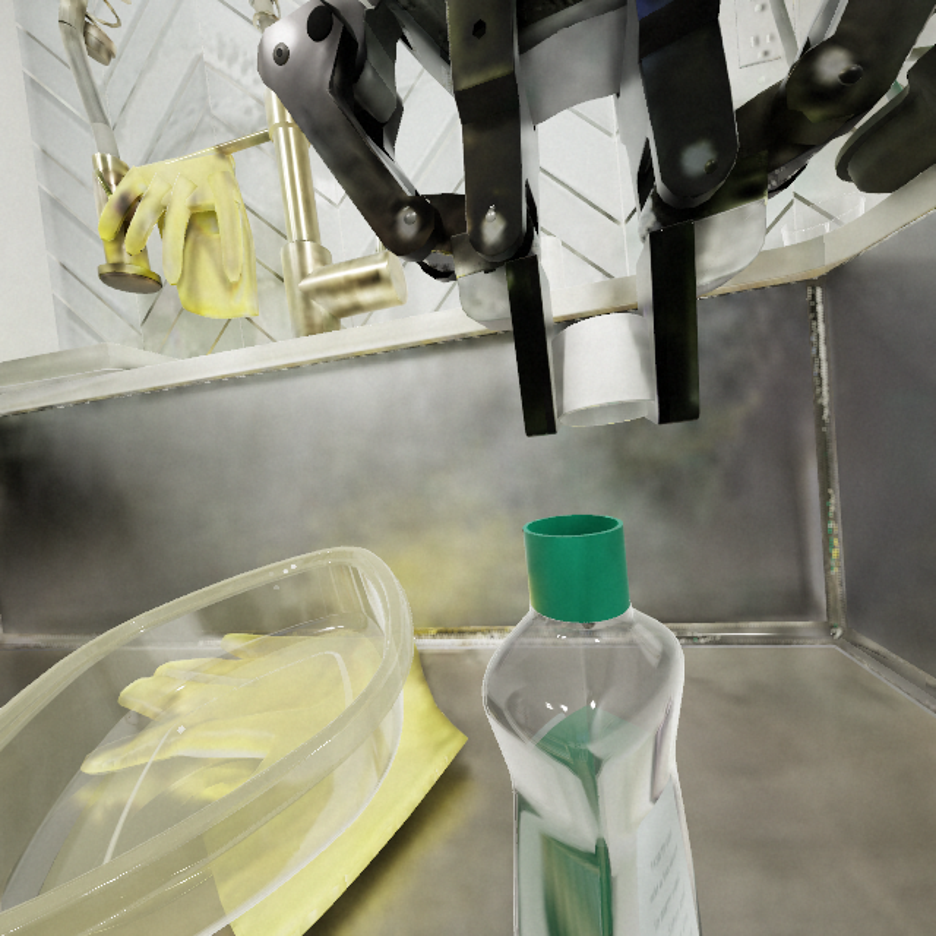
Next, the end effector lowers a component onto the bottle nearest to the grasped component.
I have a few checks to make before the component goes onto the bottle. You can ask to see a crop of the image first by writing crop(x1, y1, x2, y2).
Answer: crop(450, 280, 760, 590)
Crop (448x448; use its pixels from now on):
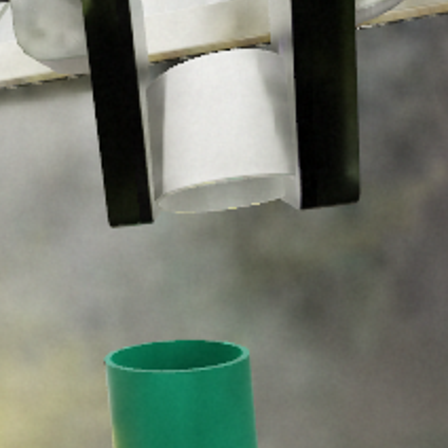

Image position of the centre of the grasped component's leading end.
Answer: (226, 196)

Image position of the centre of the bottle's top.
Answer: (174, 354)

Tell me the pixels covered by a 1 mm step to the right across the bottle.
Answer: 7.2

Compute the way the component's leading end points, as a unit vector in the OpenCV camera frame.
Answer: [0.07, 0.99, -0.11]

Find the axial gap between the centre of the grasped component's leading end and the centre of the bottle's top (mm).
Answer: 22.2

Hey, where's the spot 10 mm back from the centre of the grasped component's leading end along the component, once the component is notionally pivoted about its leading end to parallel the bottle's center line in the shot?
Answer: (220, 132)

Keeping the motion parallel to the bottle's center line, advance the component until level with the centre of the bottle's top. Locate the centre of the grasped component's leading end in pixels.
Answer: (238, 334)

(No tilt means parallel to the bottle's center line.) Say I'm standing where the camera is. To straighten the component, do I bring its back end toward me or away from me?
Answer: Toward

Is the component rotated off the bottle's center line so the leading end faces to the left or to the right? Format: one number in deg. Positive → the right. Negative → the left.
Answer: 1

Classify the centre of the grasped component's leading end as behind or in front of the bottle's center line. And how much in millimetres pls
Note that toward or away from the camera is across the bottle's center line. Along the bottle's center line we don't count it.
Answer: 12.2 mm behind

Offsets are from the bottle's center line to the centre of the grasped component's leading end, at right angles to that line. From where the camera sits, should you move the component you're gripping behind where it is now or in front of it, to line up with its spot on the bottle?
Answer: In front
